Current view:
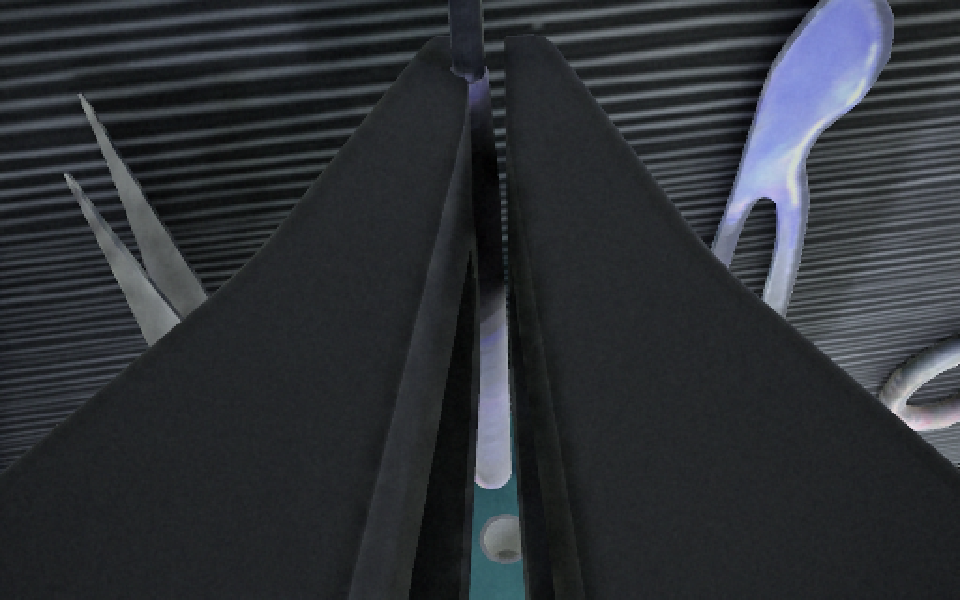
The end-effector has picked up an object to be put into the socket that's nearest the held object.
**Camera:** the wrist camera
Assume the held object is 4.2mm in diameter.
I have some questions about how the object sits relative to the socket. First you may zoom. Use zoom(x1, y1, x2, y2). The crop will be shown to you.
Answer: zoom(320, 190, 730, 600)
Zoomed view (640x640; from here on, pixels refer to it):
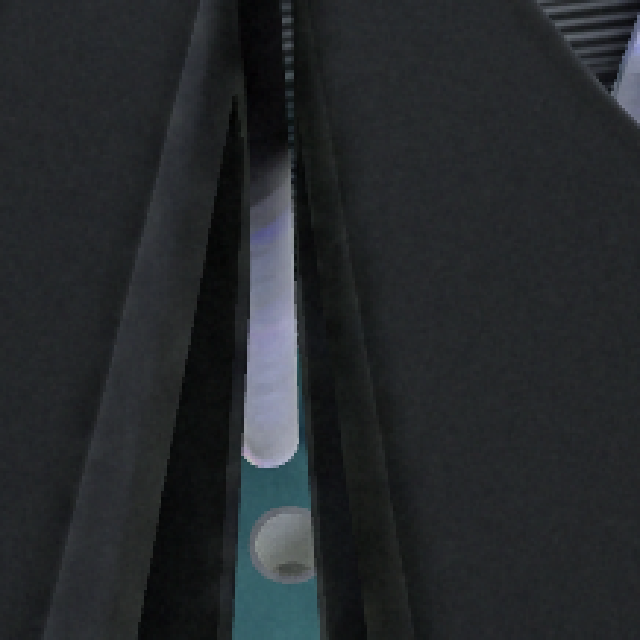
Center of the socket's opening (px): [289, 544]
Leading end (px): [267, 442]
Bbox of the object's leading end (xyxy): [237, 415, 298, 470]
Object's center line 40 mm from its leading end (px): [245, 58]
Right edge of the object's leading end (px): [298, 441]
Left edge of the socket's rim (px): [256, 546]
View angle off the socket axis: 23°
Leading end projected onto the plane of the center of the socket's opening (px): [276, 568]
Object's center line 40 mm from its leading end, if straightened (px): [240, 52]
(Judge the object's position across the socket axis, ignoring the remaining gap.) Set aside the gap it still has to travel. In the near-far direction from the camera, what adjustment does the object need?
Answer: Move it farther from the camera.
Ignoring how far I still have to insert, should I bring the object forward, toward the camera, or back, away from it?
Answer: I should bring it back.
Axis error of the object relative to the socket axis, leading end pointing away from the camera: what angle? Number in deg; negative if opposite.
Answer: 1
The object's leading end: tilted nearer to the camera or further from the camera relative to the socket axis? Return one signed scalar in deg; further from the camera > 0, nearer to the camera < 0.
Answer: 1
